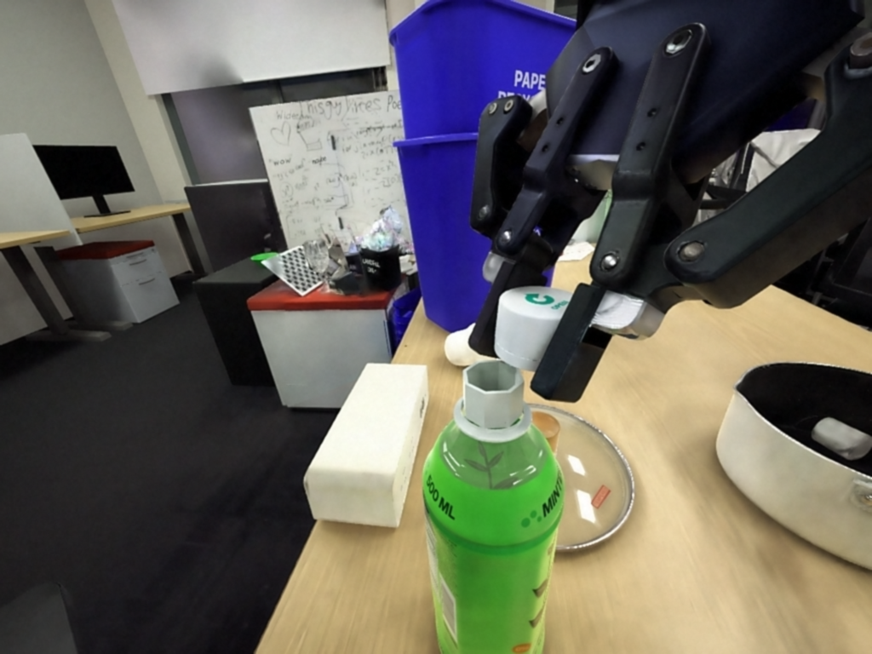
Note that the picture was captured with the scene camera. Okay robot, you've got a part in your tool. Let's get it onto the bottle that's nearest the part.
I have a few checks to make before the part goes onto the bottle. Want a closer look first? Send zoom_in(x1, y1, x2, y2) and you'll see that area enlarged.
zoom_in(400, 240, 640, 480)
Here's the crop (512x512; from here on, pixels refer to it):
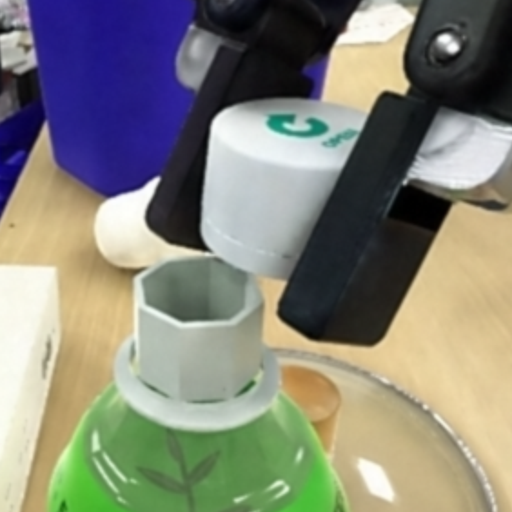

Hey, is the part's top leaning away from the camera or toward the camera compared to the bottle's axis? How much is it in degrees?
Away, 1°

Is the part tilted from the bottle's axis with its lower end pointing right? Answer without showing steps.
No

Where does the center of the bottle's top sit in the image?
x=197, y=288

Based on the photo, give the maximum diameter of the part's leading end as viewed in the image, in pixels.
179 px

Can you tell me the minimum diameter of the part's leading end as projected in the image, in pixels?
84 px

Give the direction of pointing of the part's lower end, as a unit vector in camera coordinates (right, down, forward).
[0.00, 0.90, 0.45]

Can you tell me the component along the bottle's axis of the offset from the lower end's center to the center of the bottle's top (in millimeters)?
12.1 mm

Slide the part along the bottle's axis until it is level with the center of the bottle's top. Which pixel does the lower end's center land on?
x=282, y=294
